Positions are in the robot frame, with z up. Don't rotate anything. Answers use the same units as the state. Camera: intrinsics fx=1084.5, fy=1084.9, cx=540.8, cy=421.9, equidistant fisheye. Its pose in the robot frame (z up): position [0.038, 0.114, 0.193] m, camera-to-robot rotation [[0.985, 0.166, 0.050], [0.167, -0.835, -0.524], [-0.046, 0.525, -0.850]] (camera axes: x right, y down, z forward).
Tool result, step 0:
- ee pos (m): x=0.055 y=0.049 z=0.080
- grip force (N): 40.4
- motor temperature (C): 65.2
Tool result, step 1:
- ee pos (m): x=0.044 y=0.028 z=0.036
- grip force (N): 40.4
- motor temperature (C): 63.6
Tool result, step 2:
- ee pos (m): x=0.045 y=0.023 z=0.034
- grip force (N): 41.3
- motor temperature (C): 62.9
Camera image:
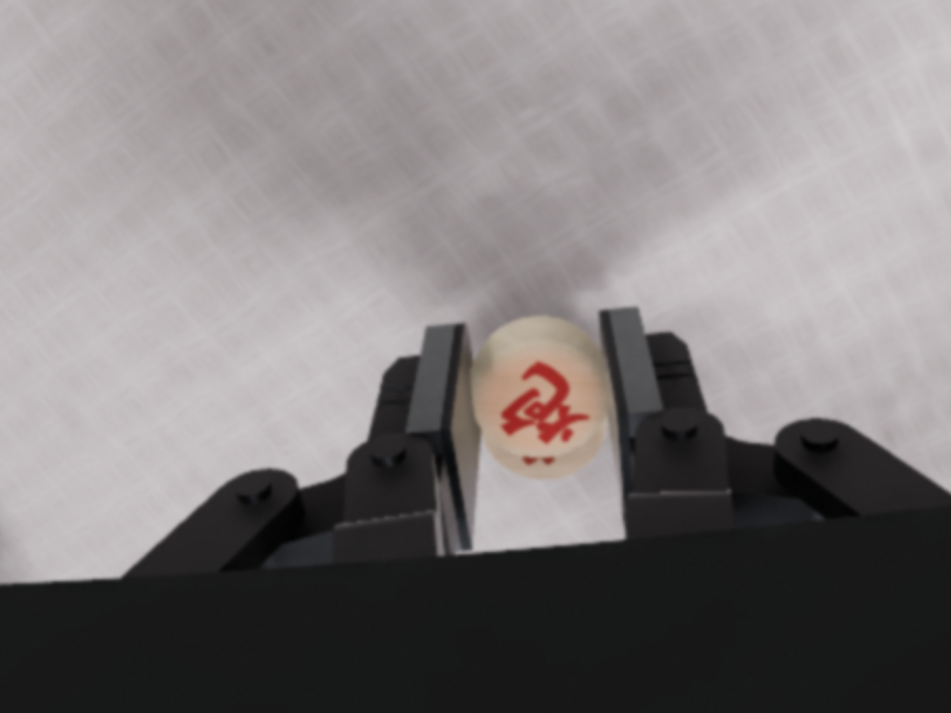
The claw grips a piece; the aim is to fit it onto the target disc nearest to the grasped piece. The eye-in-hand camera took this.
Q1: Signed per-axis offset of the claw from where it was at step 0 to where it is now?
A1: x=-0.010 y=-0.026 z=-0.046
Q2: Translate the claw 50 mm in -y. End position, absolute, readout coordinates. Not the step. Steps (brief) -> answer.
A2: Now at x=0.045 y=0.023 z=0.034
Move by x=0.000 y=-0.050 z=0.000
x: 0.045 + 0.000 = 0.045
y: 0.023 - 0.050 = -0.027
z: 0.034 + 0.000 = 0.034
=> x=0.045 y=-0.027 z=0.034
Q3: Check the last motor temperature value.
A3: 62.9 C
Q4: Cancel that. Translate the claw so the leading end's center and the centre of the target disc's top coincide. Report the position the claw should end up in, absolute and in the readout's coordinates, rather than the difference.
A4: x=0.048 y=0.009 z=0.031
